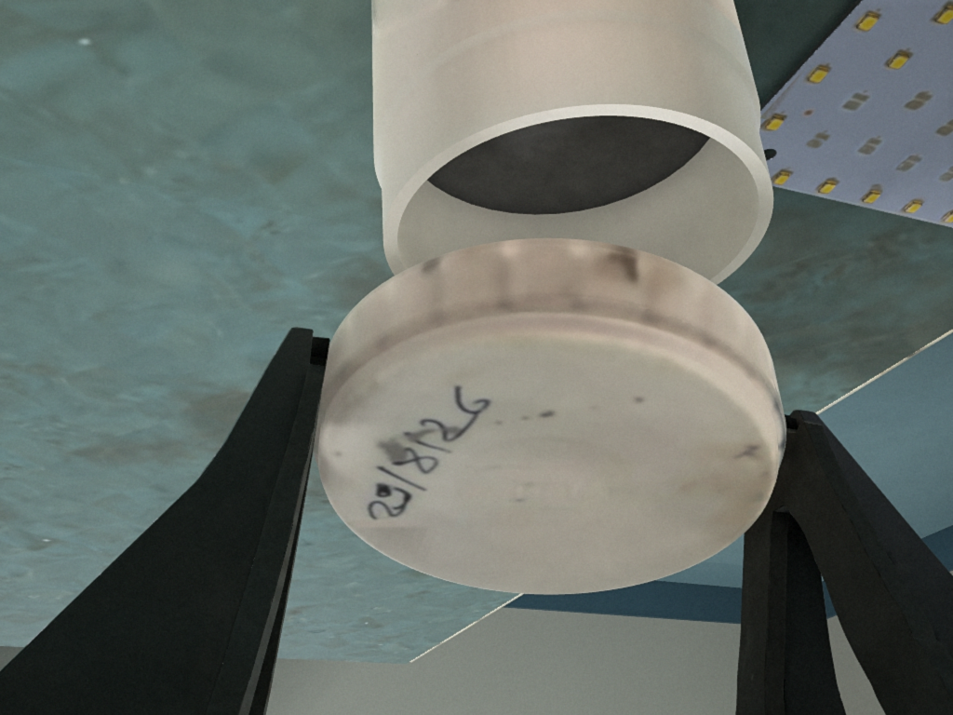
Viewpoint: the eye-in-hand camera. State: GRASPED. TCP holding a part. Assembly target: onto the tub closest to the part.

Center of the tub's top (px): (576, 237)
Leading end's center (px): (545, 395)
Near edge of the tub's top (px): (566, 105)
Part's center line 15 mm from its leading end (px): (545, 485)
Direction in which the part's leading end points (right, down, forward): [0.04, -0.76, 0.64]
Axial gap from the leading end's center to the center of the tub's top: 17.2 mm
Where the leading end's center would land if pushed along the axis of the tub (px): (534, 292)
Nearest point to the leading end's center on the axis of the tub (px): (591, 346)
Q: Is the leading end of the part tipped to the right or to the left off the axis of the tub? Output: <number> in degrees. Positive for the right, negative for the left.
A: 4
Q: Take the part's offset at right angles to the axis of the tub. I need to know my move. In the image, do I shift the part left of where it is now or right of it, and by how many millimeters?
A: Right of it, 7.0 mm
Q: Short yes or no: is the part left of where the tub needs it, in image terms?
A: Yes
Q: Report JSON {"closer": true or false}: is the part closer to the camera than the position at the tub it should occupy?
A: {"closer": false}
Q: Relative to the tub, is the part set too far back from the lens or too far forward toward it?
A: Too far back from the lens, 13.0 mm.
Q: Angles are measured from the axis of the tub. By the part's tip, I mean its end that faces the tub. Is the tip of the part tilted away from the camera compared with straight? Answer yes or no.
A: yes
